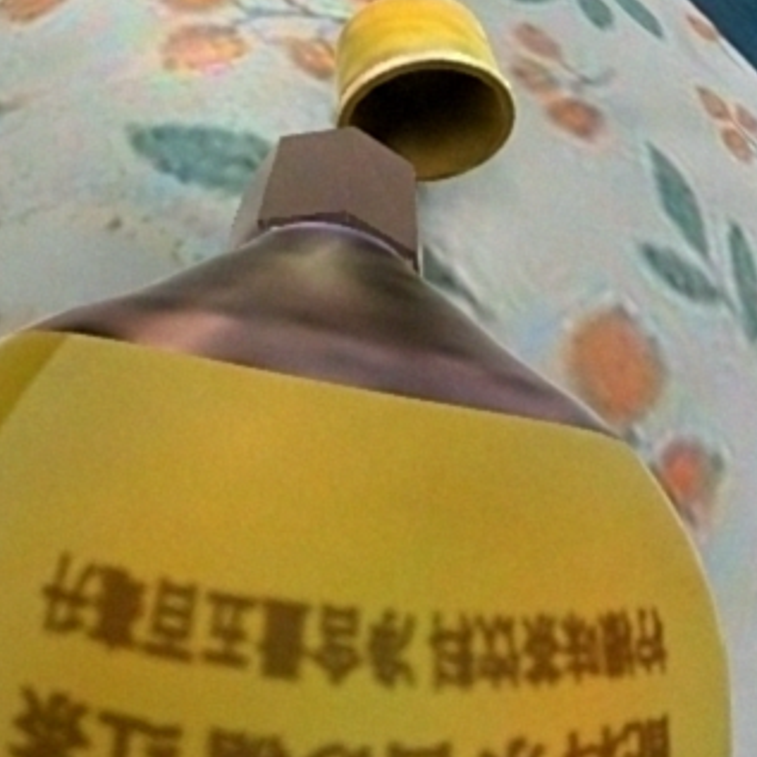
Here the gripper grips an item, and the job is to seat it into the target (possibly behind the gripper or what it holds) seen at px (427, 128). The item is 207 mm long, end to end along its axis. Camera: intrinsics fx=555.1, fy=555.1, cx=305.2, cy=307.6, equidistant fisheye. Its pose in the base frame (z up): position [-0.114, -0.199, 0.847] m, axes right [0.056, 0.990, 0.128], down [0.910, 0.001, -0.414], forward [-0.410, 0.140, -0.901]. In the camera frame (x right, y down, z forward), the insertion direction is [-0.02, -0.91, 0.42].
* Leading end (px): (334, 201)
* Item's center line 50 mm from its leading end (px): (288, 532)
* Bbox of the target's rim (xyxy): [347, 68, 504, 177]
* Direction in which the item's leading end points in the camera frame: [0.12, -0.75, 0.65]
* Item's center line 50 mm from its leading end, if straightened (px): (351, 554)
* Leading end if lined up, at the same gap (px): (443, 210)
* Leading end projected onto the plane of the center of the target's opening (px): (328, 117)

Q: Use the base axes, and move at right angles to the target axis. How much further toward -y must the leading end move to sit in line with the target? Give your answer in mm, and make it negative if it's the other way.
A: -17.5

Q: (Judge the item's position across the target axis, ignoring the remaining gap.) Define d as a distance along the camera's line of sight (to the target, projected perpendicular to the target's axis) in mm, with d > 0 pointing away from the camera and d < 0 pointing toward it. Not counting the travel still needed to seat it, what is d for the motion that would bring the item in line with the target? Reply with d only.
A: 5.8

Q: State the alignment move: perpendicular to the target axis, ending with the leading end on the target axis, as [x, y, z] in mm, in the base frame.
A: [0.6, 17.5, -0.1]

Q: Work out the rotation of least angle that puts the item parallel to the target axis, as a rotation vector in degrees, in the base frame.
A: [0, 15, 10]

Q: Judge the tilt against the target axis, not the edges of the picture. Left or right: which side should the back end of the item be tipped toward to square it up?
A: Right

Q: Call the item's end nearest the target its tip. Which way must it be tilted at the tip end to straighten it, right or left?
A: left

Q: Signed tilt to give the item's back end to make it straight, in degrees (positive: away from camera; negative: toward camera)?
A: +18°

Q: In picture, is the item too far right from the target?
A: No

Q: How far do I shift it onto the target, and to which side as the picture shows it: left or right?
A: 16.5 mm to the right
